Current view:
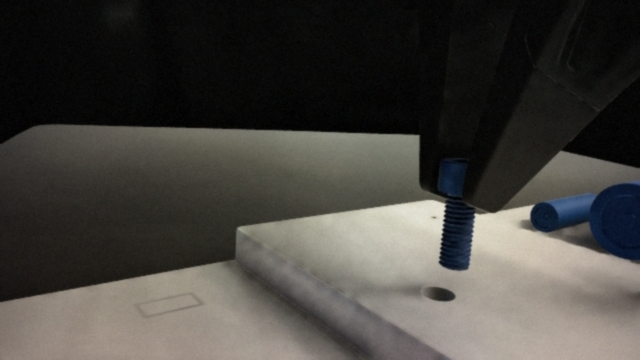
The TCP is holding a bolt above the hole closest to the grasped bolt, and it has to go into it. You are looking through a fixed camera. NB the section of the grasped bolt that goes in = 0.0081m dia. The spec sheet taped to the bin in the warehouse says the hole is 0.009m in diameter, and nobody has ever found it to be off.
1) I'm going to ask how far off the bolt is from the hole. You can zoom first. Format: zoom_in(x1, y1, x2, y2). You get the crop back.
zoom_in(360, 180, 530, 350)
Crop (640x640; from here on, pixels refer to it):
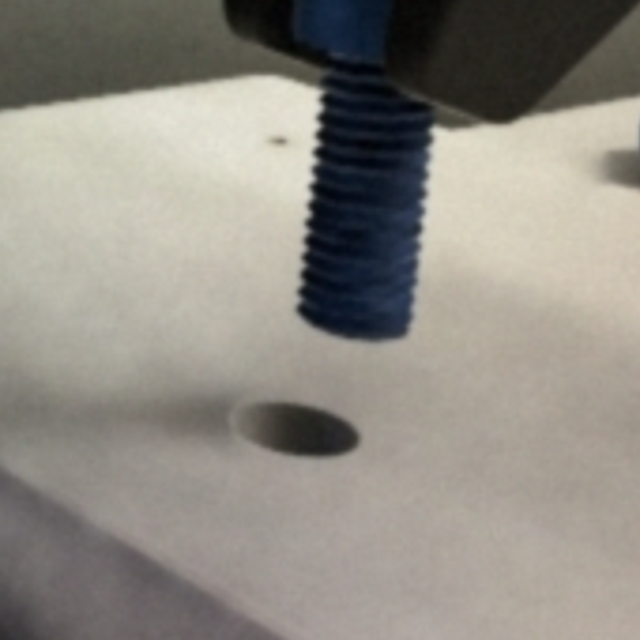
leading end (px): [353, 322]
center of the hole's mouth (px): [293, 427]
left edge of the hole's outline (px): [230, 416]
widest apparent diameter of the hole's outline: 128 px
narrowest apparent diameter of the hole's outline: 50 px
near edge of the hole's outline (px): [289, 452]
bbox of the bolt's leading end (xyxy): [295, 302, 411, 343]
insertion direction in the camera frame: [-0.07, 0.98, 0.21]
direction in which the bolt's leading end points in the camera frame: [-0.05, 0.98, 0.19]
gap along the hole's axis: 7.8 mm
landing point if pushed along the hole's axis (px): [339, 423]
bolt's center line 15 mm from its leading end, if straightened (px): [379, 121]

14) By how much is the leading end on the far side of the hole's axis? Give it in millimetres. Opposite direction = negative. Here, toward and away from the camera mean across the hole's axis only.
2.2

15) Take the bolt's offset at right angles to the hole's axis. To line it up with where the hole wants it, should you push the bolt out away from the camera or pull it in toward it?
Pull in

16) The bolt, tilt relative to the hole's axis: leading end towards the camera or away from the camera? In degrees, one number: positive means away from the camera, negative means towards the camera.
-1

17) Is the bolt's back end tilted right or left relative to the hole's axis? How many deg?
1 deg left

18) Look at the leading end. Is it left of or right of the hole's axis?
right
